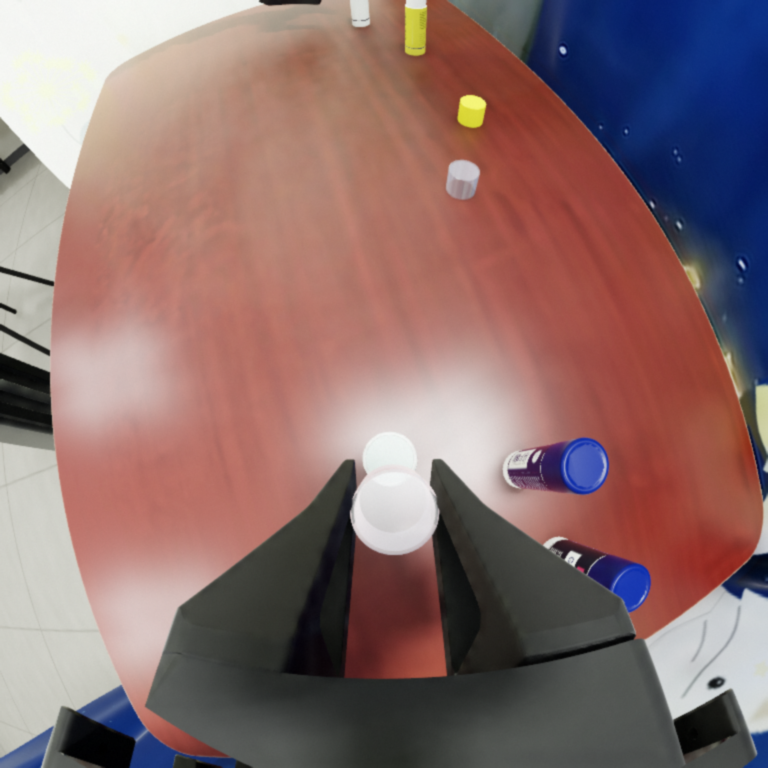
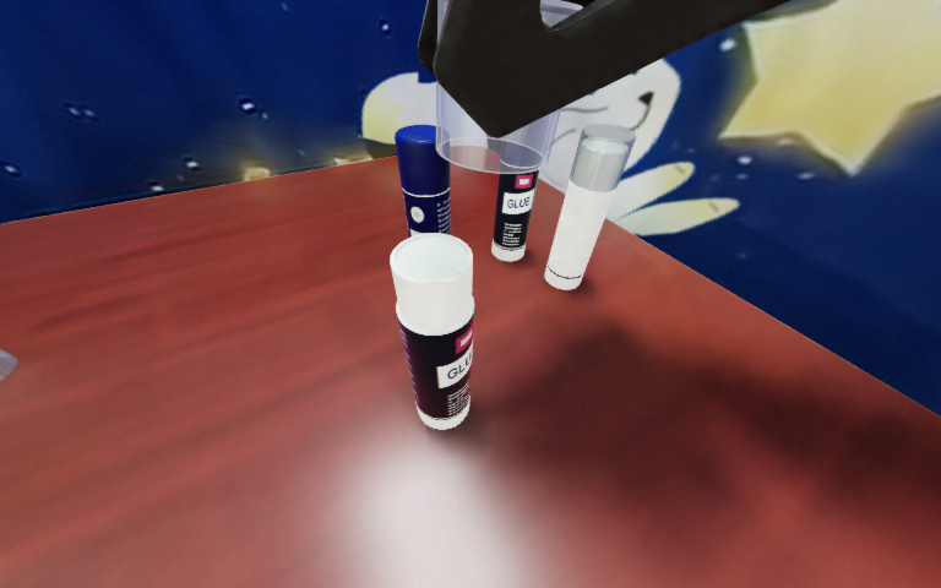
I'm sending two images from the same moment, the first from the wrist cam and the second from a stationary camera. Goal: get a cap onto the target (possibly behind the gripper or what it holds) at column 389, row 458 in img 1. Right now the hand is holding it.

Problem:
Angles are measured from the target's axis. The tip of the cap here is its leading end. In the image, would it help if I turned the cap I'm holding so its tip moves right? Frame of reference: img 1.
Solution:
Yes
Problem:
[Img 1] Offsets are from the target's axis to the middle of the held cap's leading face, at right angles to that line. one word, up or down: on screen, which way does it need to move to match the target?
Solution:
up
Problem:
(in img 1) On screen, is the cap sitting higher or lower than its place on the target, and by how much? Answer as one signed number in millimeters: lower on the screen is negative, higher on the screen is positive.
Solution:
-15.3 mm
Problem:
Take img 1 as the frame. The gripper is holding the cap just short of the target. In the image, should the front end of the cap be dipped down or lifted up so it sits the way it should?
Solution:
down
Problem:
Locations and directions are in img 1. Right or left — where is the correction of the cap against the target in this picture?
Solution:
Left
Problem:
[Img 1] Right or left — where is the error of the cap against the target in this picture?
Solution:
Right
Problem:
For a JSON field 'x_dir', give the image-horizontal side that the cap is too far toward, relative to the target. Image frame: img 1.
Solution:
right
